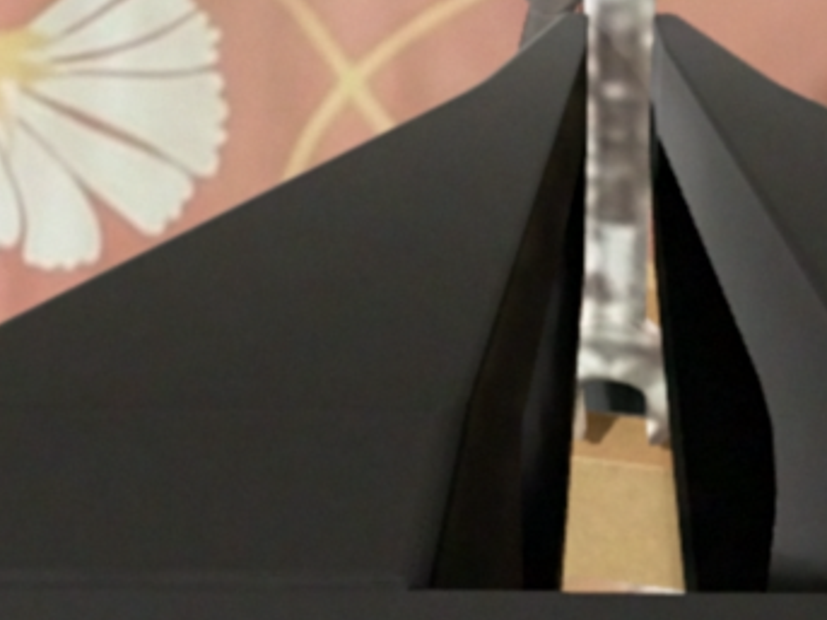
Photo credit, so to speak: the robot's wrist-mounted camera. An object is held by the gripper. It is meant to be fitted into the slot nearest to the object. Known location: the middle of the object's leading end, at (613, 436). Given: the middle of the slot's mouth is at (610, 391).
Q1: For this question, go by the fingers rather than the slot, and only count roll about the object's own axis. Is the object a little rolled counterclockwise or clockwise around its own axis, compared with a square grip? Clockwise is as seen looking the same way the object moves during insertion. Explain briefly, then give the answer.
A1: Across its leading end, its midline runs from (562, 430) to (664, 441)
Square in the fingers, that would run from (561, 435) to (664, 436)
So it's rolled about 6° clockwise
Answer: clockwise
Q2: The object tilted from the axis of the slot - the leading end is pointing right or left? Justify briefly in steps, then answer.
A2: Leading end at (613, 436)
50 mm back along its center line: (622, 116)
If it were straight, that would be at (581, 84)
The difference has a component of 37.3 px right
At about 8.5 px/mm, that's 37.3 / 8.5 = 4.4 mm
Its back end leans asin(4.4 / 50) = 5° that way, so its leading end points left
Answer: left
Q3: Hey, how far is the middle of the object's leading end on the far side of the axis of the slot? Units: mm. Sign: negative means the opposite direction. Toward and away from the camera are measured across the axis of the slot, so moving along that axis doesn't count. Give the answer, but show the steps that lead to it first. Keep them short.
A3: Leading end at (613, 436), slot at (610, 391)
Gap along the axis ≈ 3.5 mm
Pushed straight in, it lands at (615, 458)
Its miss has a component of 66.7 px towards the camera
Scale that way ≈ 5.71 px/mm
Offset = 66.7 / 5.71 = 11.7 mm
Answer: -11.7
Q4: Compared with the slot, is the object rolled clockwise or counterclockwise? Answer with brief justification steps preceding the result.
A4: Across its leading end, its midline runs from (562, 430) to (664, 441)
Matched to the slot, that would run from (563, 425) to (663, 447)
So it's rolled about 7° counterclockwise
Answer: counterclockwise
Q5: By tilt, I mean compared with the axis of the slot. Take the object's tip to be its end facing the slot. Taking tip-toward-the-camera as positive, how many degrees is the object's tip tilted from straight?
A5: -9 degrees
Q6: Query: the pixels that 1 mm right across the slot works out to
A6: 6.9
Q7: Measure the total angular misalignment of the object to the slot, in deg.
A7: 10°
